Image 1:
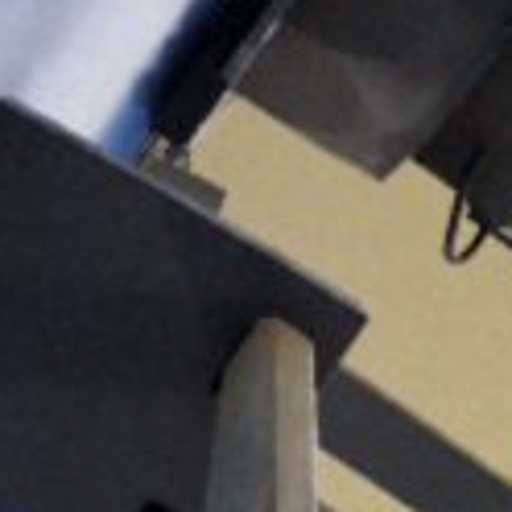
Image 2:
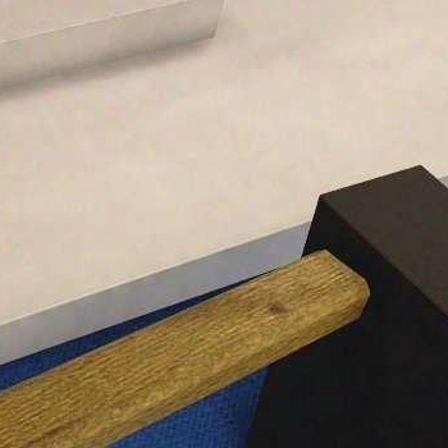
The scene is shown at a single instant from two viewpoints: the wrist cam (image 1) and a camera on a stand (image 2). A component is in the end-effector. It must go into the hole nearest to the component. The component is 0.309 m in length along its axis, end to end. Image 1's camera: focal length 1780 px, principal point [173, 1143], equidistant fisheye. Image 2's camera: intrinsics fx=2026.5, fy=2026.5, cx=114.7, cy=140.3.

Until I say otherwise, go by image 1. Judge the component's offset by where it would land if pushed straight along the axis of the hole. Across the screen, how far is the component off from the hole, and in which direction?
1.7 mm to the right
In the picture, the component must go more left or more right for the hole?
More left
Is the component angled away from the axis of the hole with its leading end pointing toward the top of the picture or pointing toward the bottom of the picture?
Up
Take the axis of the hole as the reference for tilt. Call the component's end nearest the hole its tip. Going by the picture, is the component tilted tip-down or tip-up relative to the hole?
tip-up
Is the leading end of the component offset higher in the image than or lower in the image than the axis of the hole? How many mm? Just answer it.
Higher, 3.0 mm
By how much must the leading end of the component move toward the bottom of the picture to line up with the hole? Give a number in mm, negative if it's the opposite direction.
3.0
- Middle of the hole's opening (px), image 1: [258, 375]
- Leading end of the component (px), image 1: [268, 363]
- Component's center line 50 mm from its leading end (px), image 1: [261, 455]
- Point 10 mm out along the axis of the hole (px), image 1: [259, 383]
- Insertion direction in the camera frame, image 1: [0.02, -0.55, 0.84]
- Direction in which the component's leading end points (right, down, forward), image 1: [0.07, -0.67, 0.74]
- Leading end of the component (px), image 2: [339, 283]
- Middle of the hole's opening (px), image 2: [363, 288]
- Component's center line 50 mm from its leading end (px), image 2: [184, 359]
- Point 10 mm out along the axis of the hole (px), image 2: [328, 299]
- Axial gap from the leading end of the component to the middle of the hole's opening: 4.0 mm
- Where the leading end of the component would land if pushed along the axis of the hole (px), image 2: [353, 279]
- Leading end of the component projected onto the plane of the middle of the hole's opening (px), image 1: [268, 360]
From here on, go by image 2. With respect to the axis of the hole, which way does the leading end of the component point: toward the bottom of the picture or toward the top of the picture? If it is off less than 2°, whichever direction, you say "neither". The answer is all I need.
Up
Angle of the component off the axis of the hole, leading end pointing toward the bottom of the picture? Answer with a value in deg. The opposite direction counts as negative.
-5
